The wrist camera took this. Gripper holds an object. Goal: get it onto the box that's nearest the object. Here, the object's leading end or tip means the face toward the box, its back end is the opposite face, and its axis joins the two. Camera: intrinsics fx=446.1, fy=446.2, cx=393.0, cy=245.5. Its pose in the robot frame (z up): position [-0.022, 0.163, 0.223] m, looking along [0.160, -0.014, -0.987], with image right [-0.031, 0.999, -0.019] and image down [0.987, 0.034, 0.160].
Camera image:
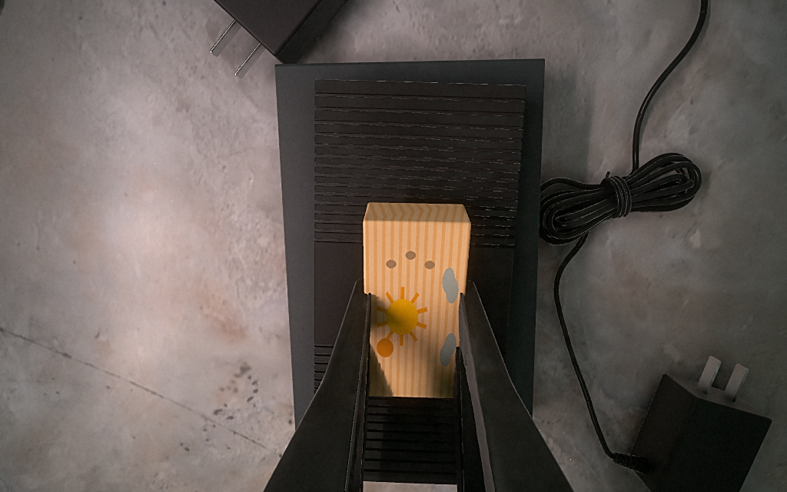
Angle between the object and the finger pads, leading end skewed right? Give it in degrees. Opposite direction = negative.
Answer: 0
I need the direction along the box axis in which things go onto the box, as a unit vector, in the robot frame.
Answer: [0.00, 0.00, -1.00]
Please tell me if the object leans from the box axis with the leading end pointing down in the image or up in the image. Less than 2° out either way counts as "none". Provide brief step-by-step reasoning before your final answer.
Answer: Leading end at [413, 289]
10 mm back along its center line: [413, 305]
If it were straight, that would be at [413, 298]
The difference has a component of 7.6 px down in the image
At about 3.23 px/mm, that's 7.6 / 3.23 = 2.4 mm
Its back end leans asin(2.4 / 10) = 14° that way, so its leading end points up in the image
Final answer: Up
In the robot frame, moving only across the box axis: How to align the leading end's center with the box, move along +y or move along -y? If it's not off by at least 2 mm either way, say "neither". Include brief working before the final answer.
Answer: Move right ≈ -0.1 mm, along [-0.03, 1.00, 0.00]
Move down in the image ≈ 4.9 mm, along [1.00, 0.03, 0.00]
y: -0.1 × 1.0 + 4.9 × 0.03 = 0.0 mm
Final answer: neither
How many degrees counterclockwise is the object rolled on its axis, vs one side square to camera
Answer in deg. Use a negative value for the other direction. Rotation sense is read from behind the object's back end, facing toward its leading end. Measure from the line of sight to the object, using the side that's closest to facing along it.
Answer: -3
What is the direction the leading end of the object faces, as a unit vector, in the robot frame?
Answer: [-0.23, 0.00, -0.97]
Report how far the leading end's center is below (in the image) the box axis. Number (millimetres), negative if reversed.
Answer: -4.9
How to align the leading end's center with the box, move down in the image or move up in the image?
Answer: Down
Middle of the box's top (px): [412, 297]
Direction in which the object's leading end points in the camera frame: [0.03, -0.39, 0.92]
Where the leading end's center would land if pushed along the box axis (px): [412, 283]
